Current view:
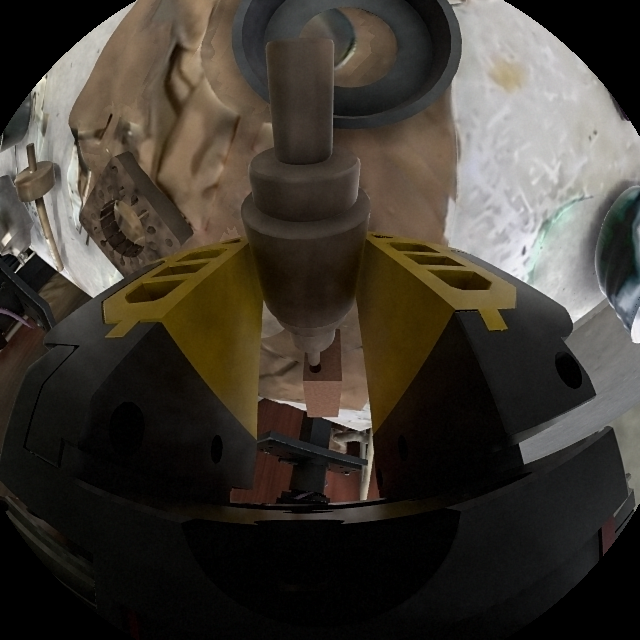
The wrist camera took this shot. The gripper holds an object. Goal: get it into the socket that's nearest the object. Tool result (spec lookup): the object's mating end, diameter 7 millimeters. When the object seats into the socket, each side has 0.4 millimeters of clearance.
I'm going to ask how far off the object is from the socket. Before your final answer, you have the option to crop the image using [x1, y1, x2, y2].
[260, 290, 360, 390]
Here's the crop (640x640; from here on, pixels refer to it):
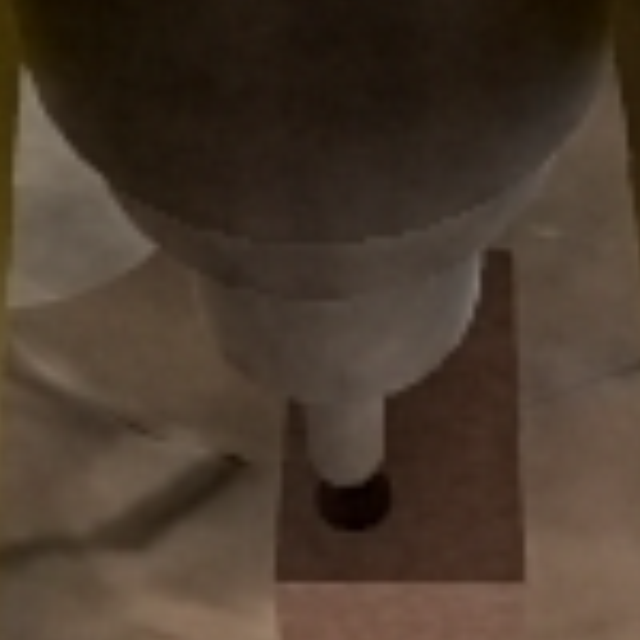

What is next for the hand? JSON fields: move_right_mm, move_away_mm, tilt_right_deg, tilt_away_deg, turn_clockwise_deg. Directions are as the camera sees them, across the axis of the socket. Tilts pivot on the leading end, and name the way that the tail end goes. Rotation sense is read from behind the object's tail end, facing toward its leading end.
{"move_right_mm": 0.5, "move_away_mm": -1.5, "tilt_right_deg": 0, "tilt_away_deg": 11, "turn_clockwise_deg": 0}
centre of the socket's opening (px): (353, 497)
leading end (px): (346, 452)
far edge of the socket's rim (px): (351, 463)
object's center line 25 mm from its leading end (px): (338, 325)
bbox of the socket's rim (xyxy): [313, 464, 394, 531]
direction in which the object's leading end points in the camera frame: [0.00, 0.55, 0.84]
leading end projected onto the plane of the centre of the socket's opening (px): (348, 484)
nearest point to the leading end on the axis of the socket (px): (352, 465)
